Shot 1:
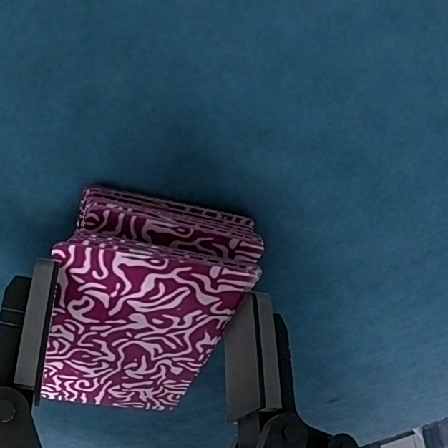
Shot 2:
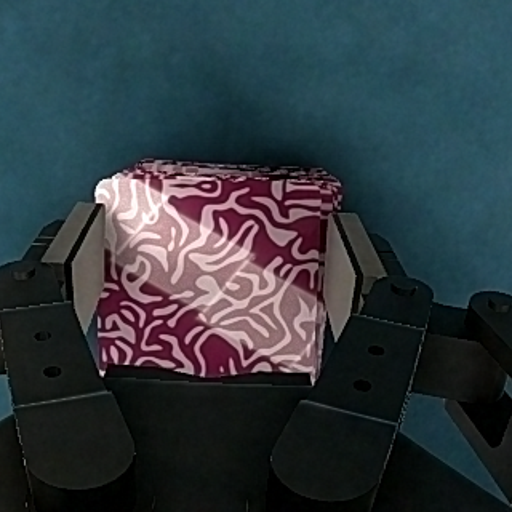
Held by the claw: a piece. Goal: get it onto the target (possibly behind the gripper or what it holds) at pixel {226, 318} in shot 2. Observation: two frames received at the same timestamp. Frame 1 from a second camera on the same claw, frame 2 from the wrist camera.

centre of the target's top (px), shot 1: (143, 305)
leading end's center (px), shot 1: (134, 338)
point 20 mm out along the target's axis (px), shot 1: (141, 353)
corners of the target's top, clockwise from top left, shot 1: (88, 205), (269, 245), (177, 366), (52, 346)
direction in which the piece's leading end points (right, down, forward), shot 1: [-0.02, -0.66, 0.75]
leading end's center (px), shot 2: (215, 338)
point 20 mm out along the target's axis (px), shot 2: (225, 349)
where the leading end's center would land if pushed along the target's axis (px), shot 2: (217, 316)
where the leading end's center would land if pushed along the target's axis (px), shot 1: (136, 303)

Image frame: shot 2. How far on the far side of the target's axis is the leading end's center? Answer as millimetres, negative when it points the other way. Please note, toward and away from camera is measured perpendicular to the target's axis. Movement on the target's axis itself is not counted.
-1

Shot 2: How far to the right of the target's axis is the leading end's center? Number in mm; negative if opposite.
-3

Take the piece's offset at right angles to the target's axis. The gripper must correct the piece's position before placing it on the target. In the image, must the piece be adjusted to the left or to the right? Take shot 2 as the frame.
To the right

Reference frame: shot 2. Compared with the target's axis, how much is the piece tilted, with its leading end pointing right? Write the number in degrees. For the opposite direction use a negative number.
-1

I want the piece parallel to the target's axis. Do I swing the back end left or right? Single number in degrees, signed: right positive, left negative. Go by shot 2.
-1

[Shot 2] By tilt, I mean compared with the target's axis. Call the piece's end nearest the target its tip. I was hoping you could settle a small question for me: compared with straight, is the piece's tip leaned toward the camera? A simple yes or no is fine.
No

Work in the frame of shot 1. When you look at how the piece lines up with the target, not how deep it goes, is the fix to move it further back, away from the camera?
Yes

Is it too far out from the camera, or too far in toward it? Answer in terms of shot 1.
Too far in toward the camera, 1 mm.
